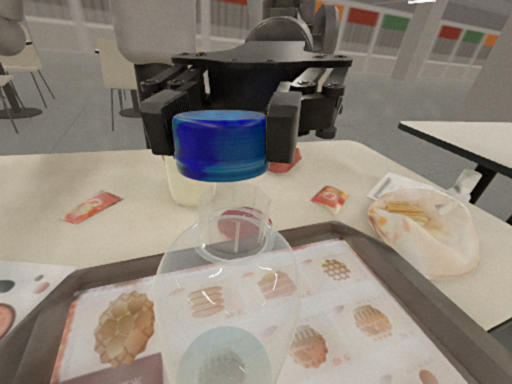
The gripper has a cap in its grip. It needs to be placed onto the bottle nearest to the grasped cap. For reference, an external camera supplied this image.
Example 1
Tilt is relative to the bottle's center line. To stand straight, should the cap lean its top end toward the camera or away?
toward
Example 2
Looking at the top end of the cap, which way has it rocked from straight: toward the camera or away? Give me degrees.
Away from the camera, 8°
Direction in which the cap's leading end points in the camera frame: [-0.01, 0.91, 0.42]
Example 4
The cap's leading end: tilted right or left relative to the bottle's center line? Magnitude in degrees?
4 degrees right
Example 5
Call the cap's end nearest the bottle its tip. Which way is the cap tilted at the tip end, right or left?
Right
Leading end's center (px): (224, 165)
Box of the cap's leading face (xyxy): [176, 153, 269, 183]
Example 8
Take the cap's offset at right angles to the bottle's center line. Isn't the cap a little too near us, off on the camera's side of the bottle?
No
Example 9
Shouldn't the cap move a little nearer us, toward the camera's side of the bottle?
Yes
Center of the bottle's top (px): (235, 199)
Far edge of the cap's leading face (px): (226, 153)
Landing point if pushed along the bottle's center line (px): (223, 191)
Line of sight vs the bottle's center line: 56 degrees
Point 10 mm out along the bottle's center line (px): (237, 174)
